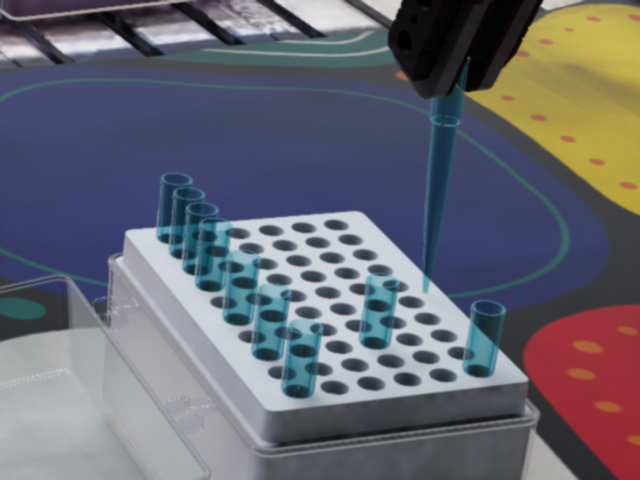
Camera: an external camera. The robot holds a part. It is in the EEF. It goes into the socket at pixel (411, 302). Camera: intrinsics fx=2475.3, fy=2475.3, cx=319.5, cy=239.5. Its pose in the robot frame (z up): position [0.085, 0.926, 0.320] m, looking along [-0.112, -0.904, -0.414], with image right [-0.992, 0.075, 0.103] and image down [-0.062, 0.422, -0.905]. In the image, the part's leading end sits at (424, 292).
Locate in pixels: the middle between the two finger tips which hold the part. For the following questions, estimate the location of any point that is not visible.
(447, 53)
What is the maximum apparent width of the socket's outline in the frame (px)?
27 px
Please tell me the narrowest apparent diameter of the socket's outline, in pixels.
11 px
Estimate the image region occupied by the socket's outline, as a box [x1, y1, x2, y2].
[398, 296, 425, 308]
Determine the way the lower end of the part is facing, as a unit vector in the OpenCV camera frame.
[-0.09, 0.92, 0.38]
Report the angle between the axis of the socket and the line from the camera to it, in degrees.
64 degrees
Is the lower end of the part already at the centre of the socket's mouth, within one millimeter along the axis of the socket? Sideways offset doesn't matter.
Yes
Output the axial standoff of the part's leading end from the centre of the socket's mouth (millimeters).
0.2 mm
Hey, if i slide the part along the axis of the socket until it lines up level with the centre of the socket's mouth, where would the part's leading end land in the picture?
(424, 293)
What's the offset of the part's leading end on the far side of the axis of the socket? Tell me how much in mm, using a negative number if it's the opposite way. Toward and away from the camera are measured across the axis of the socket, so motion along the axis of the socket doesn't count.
6.9
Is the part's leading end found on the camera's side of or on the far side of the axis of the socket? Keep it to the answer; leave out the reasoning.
Far side
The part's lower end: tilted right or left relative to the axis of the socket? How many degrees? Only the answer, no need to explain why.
Right, 1 degree
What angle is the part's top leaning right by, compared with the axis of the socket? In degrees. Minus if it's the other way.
-1
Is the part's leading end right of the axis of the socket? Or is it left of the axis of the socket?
Right
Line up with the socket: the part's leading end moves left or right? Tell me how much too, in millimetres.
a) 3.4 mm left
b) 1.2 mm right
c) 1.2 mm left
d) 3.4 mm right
a
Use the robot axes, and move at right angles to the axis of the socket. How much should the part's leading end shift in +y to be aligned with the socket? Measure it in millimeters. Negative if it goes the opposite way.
6.2
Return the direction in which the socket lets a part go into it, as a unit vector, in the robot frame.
[0.00, 0.00, -1.00]
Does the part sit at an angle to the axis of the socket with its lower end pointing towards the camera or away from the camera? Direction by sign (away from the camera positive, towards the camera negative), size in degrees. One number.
-2
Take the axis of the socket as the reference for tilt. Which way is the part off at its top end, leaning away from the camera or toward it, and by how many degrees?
Away from the camera, 2°
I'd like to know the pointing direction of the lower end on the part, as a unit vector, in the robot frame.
[-0.01, 0.04, -1.00]
